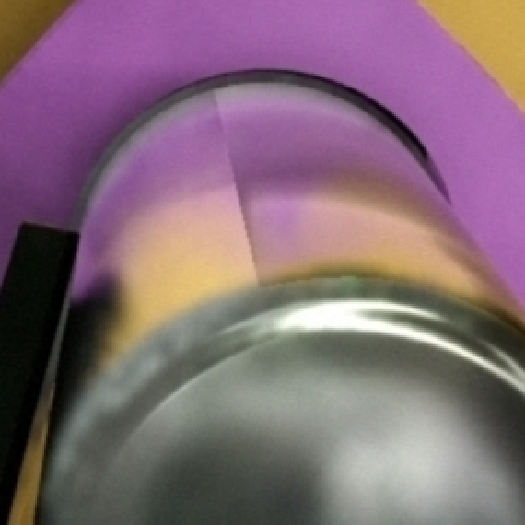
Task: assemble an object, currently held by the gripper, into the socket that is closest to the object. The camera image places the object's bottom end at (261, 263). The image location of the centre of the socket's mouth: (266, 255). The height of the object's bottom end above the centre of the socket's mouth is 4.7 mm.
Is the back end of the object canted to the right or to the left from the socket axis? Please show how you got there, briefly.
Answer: Leading end at (261, 263)
50 mm back along its center line: (289, 377)
If it were straight, that would be at (255, 418)
The difference has a component of 33.0 px to the right
At about 7.94 px/mm, that's 33.0 / 7.94 = 4.2 mm
Its back end leans asin(4.2 / 50) = 5° that way, so its leading end points to the left
Final answer: Right
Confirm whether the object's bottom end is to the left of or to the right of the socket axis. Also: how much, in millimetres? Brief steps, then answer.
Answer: Leading end at (261, 263), socket at (266, 255)
Gap along the axis ≈ 4.7 mm
Pushed straight in, it lands at (262, 253)
Its miss has a component of 4.6 px to the left
Scale that way ≈ 5.61 px/mm
Offset = 4.6 / 5.61 = 0.8 mm
Final answer: Left, 0.8 mm
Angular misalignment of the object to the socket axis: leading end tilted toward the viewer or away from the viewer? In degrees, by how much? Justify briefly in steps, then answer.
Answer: If it were straight, the object would be seen about 23° from end-on
It's seen about 17° from end-on
Its back end leans 23 - 17 = 6° toward the viewer, so its leading end points away from the viewer
Final answer: Away, 6°
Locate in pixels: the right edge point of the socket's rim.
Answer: (456, 262)
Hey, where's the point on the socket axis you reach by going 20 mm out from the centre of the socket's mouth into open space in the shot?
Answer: (265, 303)
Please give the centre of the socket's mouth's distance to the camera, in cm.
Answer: 17.9 cm
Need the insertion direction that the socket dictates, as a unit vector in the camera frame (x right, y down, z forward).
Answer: [0.03, -0.32, 0.95]
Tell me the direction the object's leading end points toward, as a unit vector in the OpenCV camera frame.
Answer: [-0.05, -0.22, 0.97]
